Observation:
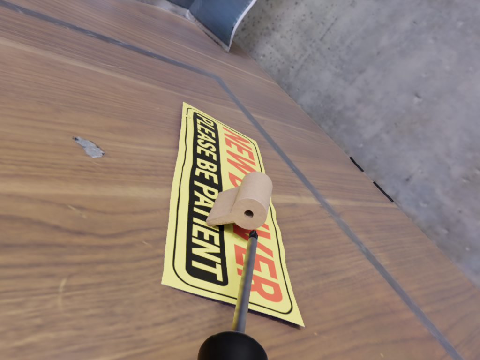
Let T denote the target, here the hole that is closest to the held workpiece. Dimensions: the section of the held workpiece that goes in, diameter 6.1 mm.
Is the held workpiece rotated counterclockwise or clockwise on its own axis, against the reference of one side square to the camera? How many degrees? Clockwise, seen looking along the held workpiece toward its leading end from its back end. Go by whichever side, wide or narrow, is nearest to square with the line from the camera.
Can't tell exactly from this view: probably between 1 deg clockwise and 31 deg counterclockwise. A closer look or another angle would help.
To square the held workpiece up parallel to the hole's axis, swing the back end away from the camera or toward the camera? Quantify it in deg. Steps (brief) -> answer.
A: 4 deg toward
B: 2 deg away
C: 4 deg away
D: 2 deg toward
If it were straight, the held workpiece would be seen about 33° from end-on
It's seen about 29° from end-on
Its back end leans 33 - 29 = 4° toward the camera, so its leading end points away from the camera
Answer: C
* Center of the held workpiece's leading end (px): [254, 230]
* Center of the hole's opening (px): [248, 214]
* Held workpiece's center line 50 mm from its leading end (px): [247, 275]
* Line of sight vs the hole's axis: 31 deg
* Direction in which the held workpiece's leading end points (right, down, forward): [0.12, -0.36, 0.93]
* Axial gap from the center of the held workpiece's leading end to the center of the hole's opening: 21.0 mm
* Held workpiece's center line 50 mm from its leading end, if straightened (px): [242, 279]
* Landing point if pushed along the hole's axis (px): [258, 214]
